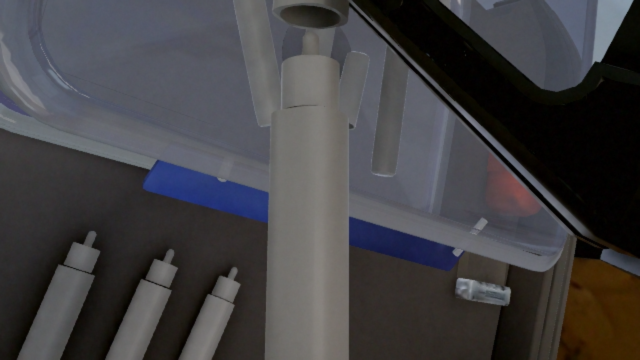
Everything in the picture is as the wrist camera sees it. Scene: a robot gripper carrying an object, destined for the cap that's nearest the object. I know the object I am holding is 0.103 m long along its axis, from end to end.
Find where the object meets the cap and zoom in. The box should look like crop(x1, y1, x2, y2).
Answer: crop(160, 0, 480, 320)
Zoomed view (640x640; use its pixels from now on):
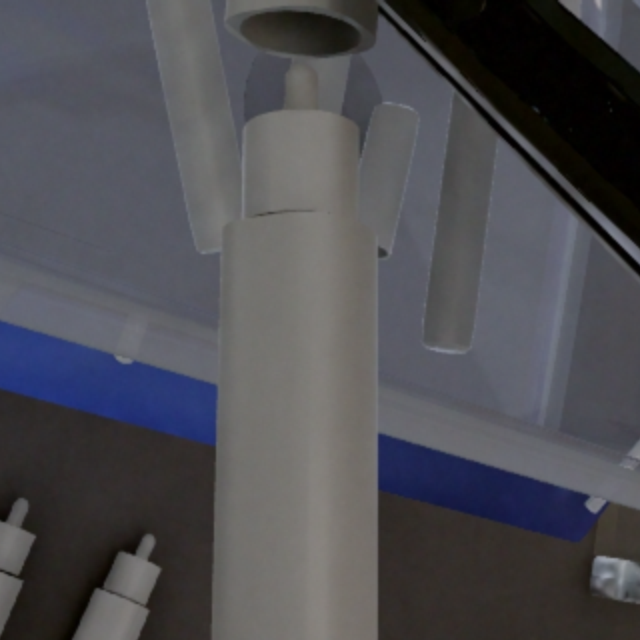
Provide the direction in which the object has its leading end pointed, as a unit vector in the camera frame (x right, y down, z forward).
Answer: [0.01, -0.99, 0.16]
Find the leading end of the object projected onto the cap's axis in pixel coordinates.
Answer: (298, 65)
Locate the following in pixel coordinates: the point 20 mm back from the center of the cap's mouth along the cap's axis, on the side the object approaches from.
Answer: (283, 253)
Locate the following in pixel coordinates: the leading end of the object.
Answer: (302, 64)
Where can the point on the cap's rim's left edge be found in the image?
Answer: (238, 28)
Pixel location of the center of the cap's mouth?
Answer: (300, 34)
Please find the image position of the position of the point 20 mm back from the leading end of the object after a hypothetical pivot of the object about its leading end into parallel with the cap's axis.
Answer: (284, 285)
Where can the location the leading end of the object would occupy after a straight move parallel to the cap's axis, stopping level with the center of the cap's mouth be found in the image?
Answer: (304, 33)
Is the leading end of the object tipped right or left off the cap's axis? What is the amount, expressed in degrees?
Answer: 4° left
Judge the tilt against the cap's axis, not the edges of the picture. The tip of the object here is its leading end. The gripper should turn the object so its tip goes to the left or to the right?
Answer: So the tip goes to the right.
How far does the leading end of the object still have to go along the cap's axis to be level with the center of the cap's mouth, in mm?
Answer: 2.9 mm
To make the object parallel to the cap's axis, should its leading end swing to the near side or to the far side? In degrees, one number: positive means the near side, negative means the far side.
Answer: 6
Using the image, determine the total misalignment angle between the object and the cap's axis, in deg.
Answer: 7
